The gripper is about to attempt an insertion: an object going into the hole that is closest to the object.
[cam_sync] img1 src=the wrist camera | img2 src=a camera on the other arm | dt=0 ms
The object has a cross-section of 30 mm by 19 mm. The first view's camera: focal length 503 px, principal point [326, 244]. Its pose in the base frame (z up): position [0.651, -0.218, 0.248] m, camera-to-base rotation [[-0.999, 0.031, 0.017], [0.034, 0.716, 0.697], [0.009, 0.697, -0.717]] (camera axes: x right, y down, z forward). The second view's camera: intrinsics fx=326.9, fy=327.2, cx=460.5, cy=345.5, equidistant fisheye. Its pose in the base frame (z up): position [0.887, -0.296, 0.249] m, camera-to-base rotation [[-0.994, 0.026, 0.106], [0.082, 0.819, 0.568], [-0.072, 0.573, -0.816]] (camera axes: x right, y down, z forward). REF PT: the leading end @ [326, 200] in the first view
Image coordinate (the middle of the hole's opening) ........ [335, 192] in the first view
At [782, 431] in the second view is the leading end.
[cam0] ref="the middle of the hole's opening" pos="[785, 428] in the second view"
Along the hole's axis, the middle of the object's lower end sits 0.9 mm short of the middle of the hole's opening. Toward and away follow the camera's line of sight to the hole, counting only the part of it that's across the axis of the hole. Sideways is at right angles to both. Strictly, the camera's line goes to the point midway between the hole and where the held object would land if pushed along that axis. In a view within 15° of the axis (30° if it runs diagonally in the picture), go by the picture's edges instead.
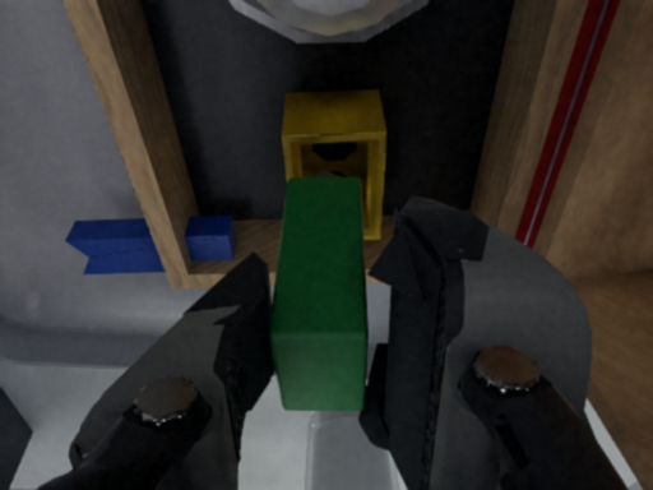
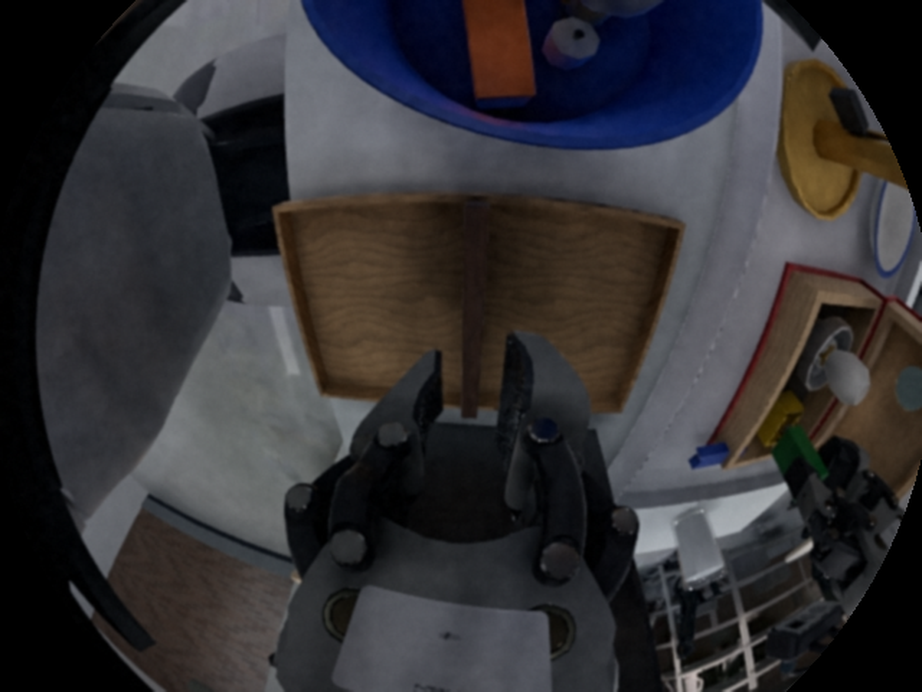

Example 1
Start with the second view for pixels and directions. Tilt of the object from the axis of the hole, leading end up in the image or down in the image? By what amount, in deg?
Up, 1.1°

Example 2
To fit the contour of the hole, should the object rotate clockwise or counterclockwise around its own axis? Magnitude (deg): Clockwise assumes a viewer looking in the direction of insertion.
Counterclockwise, 0.2°

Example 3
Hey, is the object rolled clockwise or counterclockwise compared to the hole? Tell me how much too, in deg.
Clockwise, 0.2°

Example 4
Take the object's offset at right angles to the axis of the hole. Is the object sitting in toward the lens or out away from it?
in

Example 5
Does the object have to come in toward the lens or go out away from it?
out

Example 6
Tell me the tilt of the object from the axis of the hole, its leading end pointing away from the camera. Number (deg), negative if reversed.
1.3
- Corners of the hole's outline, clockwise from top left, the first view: [291, 143], [377, 140], [373, 234], [300, 236]
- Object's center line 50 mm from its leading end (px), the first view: [321, 349]
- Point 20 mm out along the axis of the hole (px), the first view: [337, 241]
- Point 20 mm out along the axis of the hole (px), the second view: [796, 447]
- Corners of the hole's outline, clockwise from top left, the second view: [787, 415], [802, 412], [783, 440], [767, 444]
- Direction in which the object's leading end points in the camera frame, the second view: [0.10, -0.58, 0.81]
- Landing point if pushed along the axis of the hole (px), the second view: [782, 430]
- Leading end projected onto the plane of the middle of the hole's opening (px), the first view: [326, 198]
